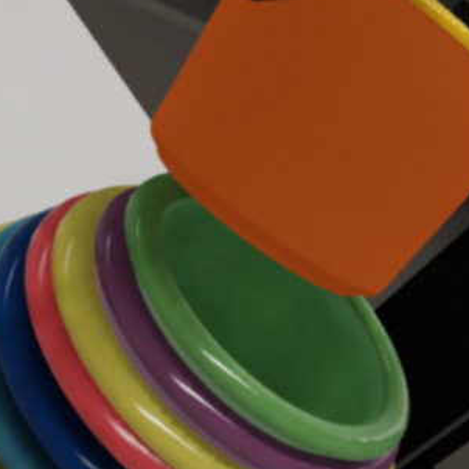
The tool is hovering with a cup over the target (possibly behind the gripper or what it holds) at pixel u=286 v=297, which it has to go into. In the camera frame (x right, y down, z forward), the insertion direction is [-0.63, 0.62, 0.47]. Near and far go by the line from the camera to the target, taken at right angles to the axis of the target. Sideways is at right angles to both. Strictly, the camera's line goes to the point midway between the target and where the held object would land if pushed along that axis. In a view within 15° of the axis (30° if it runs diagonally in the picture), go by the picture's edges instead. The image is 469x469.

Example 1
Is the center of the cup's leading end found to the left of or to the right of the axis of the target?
left
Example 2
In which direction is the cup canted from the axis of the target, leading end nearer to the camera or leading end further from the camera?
nearer
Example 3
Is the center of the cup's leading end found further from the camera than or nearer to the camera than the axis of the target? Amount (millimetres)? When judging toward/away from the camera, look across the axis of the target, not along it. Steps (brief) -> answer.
Leading end at [260, 219], target at [286, 297]
Gap along the axis ≈ 5.8 mm
Pushed straight in, it lands at [236, 244]
Its miss has a component of 3.0 px further from the camera
Scale that way ≈ 2.75 px/mm
Offset = 3.0 / 2.75 = 1.1 mm
Answer: 1.1 mm further
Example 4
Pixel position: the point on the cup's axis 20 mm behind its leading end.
[342, 106]
